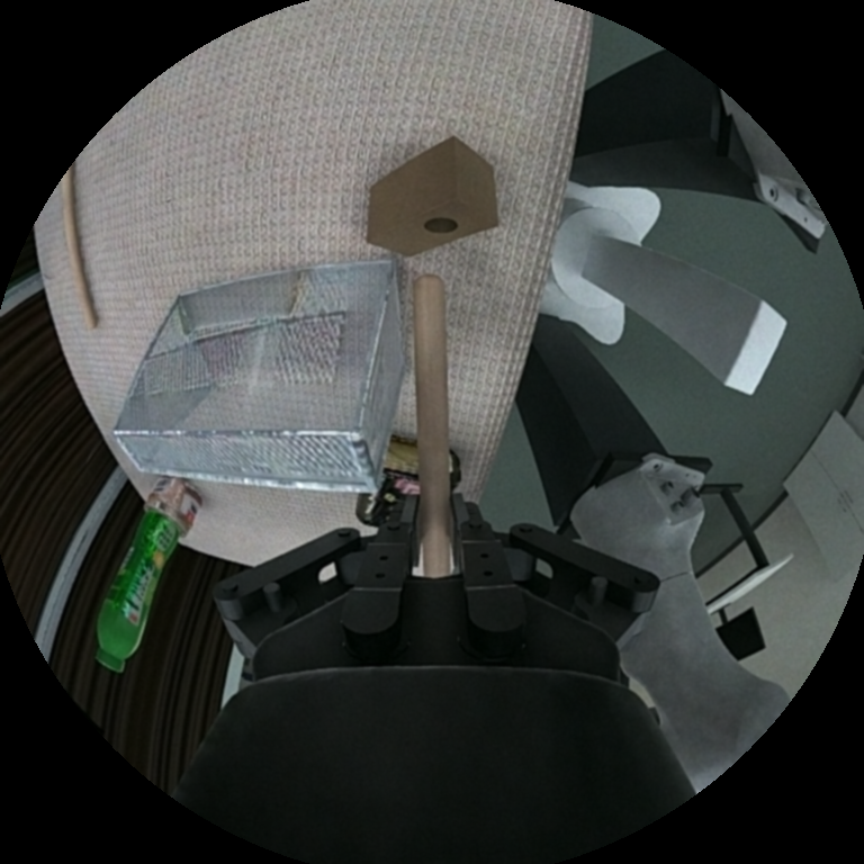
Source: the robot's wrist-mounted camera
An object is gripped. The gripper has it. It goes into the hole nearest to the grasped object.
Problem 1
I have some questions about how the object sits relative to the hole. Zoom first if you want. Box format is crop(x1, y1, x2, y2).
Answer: crop(300, 160, 520, 380)
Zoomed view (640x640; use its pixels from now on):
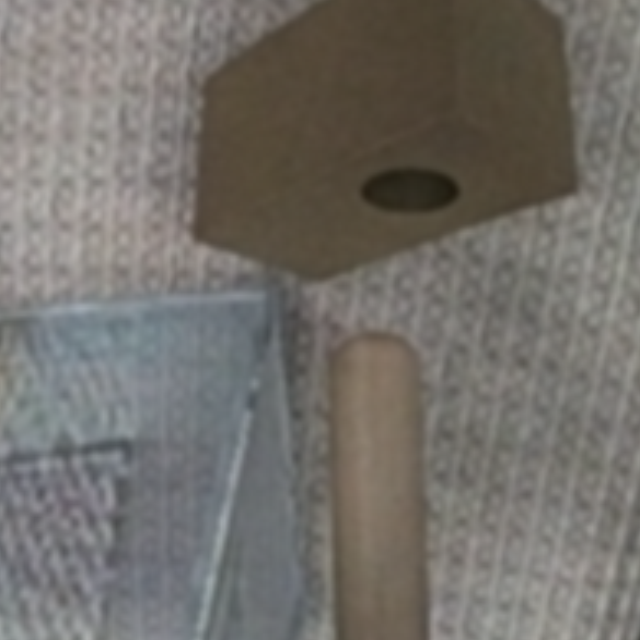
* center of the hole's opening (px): (410, 191)
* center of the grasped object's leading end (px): (373, 339)
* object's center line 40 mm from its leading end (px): (380, 573)
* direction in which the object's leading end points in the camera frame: [-0.03, -0.99, -0.14]
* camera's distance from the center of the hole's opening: 16.1 cm
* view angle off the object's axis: 69°
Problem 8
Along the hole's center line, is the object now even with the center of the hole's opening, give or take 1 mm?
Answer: no
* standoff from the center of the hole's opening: 26 mm
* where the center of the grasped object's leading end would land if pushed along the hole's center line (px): (372, 203)
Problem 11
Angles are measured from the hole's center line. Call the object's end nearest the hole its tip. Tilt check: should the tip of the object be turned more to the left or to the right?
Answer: right
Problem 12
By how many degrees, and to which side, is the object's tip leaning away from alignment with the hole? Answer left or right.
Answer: 2 degrees, left
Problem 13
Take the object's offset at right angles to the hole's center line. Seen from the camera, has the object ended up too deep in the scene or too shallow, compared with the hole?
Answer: Too deep
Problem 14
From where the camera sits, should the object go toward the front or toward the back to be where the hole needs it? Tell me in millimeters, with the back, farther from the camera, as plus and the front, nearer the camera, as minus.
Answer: -4 mm
